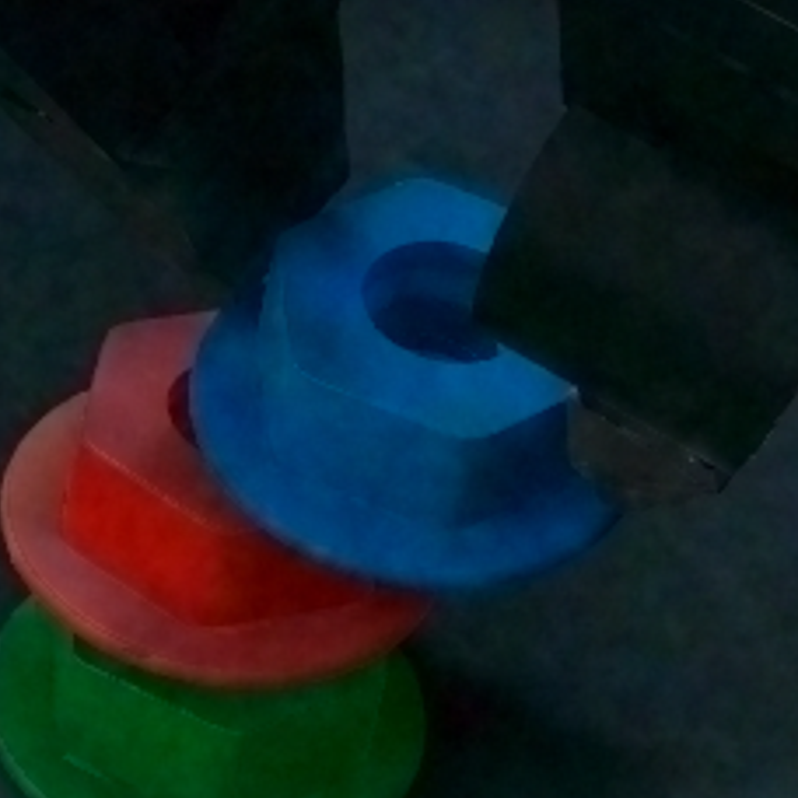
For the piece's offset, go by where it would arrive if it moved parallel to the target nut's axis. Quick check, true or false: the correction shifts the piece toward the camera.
False

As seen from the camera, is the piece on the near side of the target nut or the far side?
near

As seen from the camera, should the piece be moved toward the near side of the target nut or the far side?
far

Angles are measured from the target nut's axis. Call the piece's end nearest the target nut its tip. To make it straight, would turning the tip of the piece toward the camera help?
Yes

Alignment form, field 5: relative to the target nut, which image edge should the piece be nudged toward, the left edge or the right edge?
Left edge

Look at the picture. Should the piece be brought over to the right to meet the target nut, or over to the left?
left
